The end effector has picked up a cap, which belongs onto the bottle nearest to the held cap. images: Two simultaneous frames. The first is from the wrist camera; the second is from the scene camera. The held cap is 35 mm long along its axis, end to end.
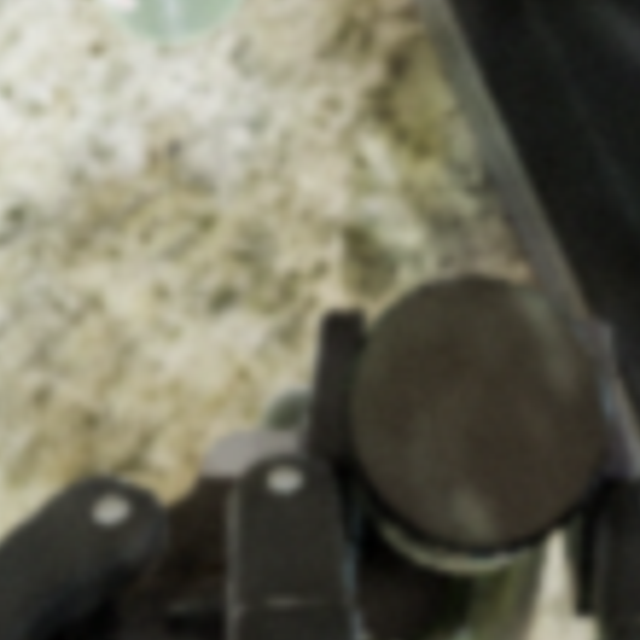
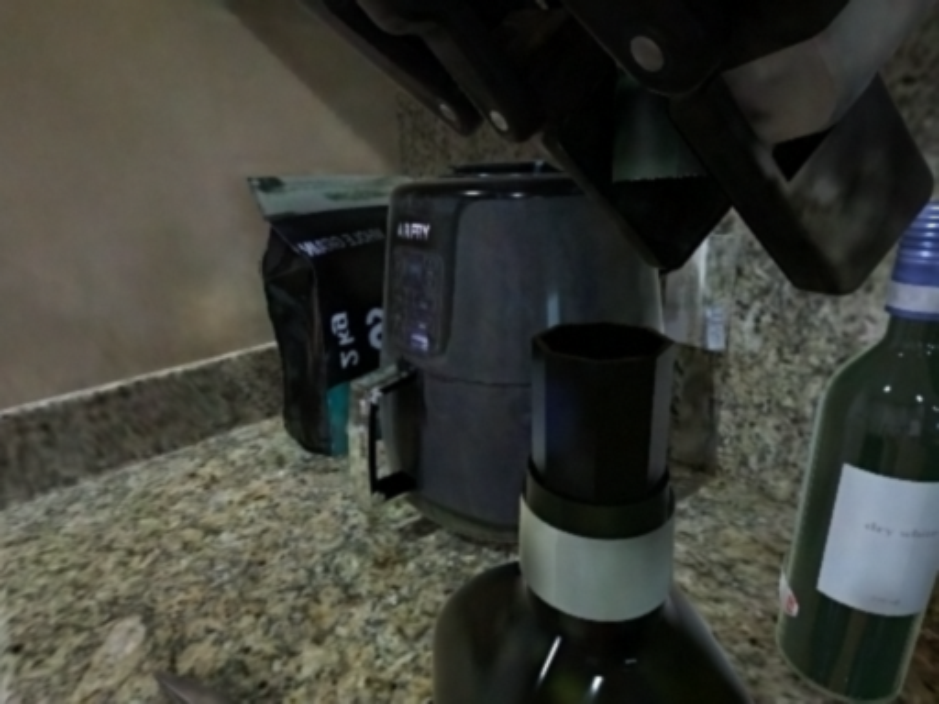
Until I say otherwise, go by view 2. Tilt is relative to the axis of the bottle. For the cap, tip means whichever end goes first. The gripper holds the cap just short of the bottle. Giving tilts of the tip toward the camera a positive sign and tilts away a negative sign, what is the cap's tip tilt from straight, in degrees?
+3°
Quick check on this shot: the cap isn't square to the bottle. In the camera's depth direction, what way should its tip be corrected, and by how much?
Away from the camera, 3°
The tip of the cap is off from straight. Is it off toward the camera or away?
toward
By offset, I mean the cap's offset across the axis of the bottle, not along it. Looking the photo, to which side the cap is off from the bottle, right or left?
Right
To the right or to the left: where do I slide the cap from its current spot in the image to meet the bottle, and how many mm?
To the left, 16.0 mm
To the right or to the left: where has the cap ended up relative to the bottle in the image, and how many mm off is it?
To the right, 16.0 mm
